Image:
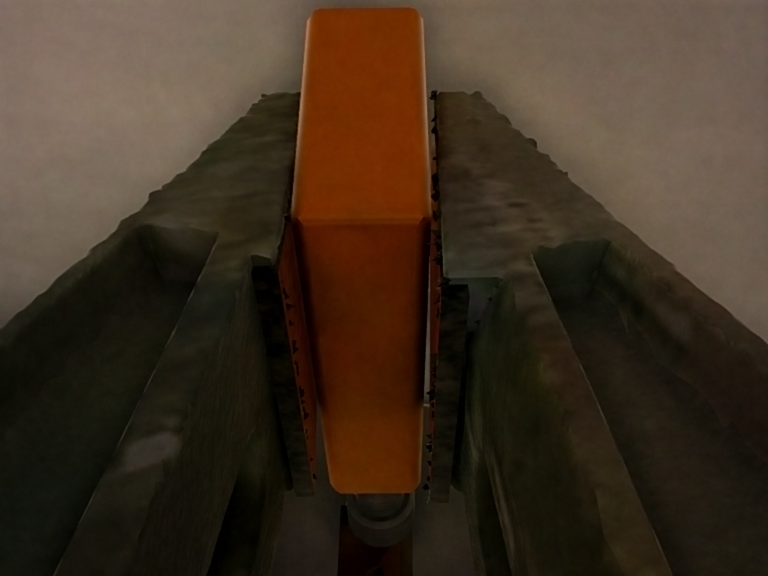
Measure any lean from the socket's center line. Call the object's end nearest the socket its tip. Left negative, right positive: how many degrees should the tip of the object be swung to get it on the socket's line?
-15°
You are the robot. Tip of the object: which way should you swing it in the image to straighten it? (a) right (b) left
b
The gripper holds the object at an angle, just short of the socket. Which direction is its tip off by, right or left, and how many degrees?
Right, 15 degrees
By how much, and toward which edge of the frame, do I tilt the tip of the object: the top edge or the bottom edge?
2° toward the bottom edge
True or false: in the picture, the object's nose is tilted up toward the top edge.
True
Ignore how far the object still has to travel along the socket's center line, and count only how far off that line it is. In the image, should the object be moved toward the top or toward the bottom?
Bottom
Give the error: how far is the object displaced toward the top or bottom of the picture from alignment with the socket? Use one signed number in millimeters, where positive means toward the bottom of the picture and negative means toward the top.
-2 mm
